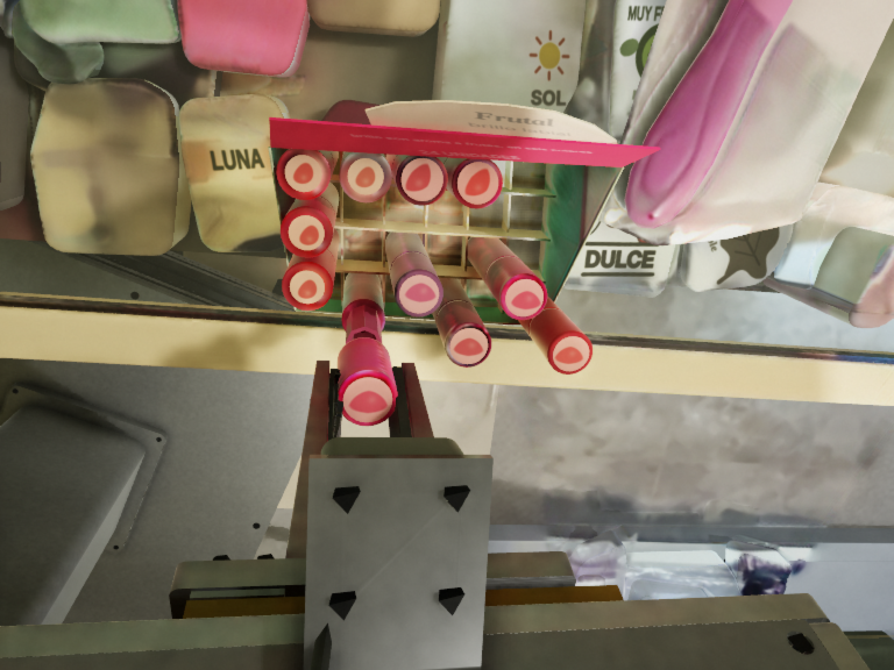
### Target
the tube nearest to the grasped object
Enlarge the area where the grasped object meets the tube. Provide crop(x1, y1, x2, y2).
crop(320, 300, 440, 420)
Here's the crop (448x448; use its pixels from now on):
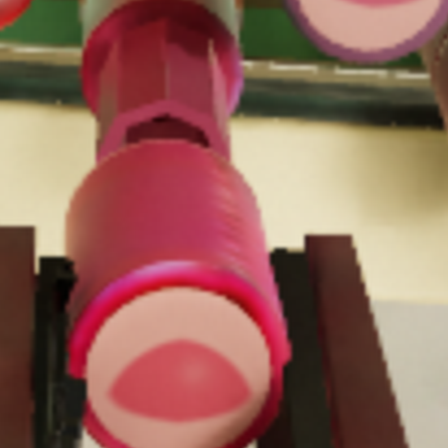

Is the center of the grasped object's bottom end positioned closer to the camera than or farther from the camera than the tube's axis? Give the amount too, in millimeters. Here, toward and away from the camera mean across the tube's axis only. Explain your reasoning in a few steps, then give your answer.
Leading end at (163, 231), tube at (165, 163)
Gap along the axis ≈ 22.9 mm
Pushed straight on, it lands at (161, 143)
Its miss has a component of 20.0 px closer to the camera
Scale that way ≈ 9.95 px/mm
Offset = 20.0 / 9.95 = 2.0 mm
Answer: 2.0 mm closer

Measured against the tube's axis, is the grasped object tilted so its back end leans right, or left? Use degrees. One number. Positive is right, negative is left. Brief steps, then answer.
Leading end at (163, 231)
30 mm back along its center line: (178, 373)
If it were straight, that would be at (166, 376)
The difference has a component of 11.8 px right
At about 13.47 px/mm, that's 11.8 / 13.47 = 0.9 mm
Its back end leans asin(0.9 / 30) = 2° that way, so its leading end points left
Answer: 2
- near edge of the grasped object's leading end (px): (161, 137)
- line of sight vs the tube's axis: 20°
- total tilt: 2°
